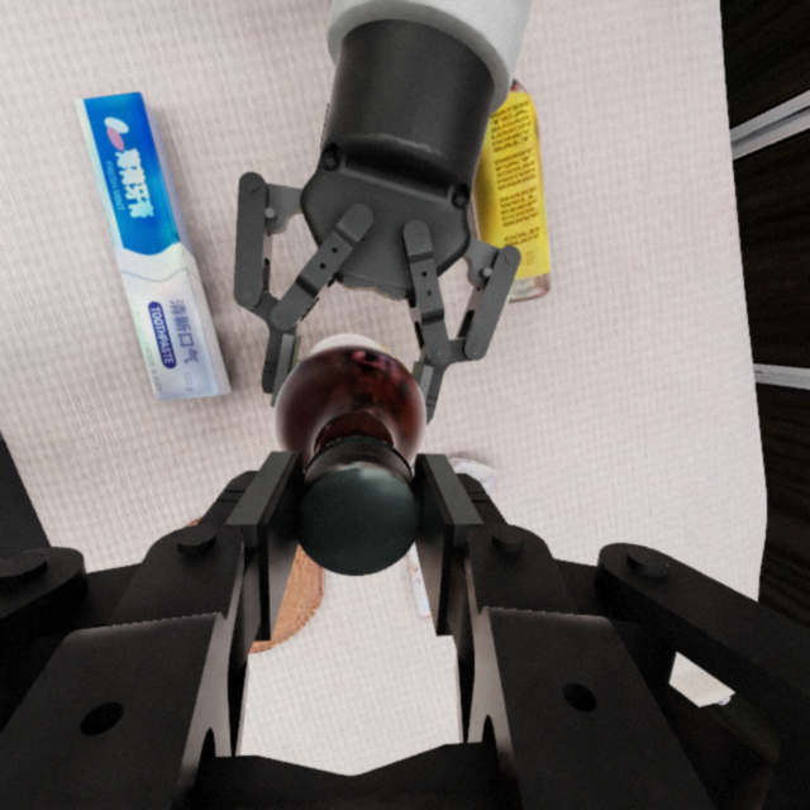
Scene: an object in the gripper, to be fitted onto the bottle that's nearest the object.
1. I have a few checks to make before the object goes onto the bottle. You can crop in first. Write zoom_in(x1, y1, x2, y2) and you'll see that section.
zoom_in(280, 370, 500, 590)
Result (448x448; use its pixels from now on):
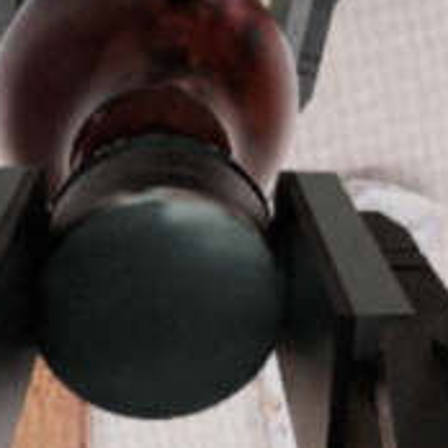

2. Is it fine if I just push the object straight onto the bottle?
No. Tilt the object's tail end 6° to the near side, pivoting on its leading end. Move the object 3.6 mm to the near side. Then slide it straight on.
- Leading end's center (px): (160, 241)
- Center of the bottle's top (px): (154, 193)
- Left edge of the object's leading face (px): (44, 249)
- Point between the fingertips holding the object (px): (160, 267)
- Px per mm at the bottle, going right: 7.2
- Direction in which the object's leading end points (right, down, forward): [-0.10, -0.28, 0.96]
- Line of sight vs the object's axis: 27°
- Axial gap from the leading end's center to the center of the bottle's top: 9.1 mm
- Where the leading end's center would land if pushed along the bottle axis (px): (158, 217)
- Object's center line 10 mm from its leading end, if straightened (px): (162, 272)
